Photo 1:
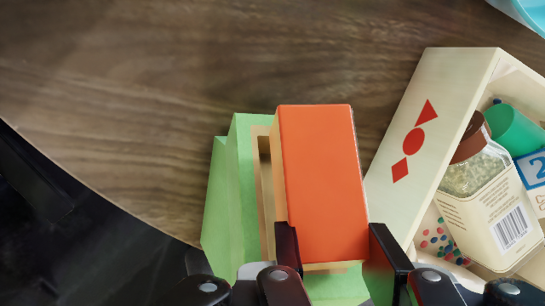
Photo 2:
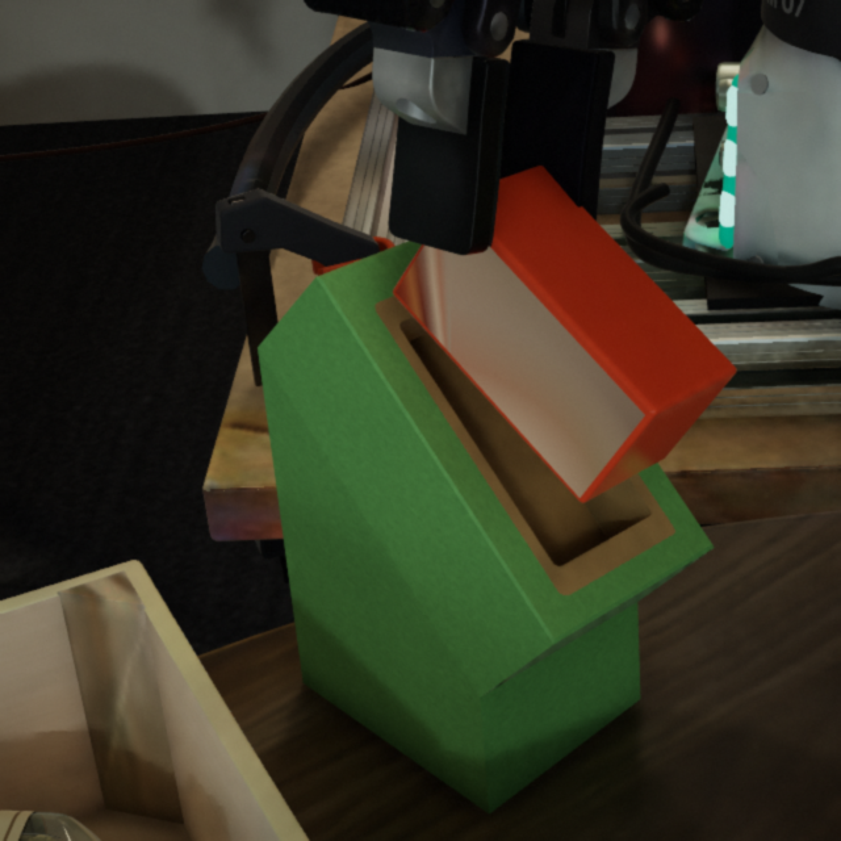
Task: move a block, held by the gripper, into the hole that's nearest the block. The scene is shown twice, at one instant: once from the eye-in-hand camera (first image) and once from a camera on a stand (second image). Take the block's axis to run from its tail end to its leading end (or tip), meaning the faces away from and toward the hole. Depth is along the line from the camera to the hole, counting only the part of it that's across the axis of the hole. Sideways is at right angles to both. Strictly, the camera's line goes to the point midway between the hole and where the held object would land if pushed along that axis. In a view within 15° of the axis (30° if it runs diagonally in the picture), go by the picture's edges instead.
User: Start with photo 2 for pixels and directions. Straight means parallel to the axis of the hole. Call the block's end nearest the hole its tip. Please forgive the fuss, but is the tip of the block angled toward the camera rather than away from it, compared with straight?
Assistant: Yes
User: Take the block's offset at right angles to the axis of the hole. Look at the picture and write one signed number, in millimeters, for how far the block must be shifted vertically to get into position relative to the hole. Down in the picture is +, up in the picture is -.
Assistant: +6.4 mm
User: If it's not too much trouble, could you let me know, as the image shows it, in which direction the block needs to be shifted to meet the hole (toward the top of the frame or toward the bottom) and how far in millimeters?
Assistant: Toward the bottom of the frame, 6.4 mm
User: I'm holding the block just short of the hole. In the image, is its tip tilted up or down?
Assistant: Down
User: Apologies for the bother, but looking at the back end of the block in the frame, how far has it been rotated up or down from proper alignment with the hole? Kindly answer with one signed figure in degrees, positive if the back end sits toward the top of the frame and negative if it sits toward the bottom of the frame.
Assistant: +9.2°
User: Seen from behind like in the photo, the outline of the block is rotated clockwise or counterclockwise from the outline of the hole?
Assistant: counterclockwise
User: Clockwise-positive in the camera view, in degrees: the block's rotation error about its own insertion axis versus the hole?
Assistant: -1.5°
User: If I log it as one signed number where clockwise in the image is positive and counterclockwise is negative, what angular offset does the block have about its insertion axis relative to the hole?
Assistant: -1.5°
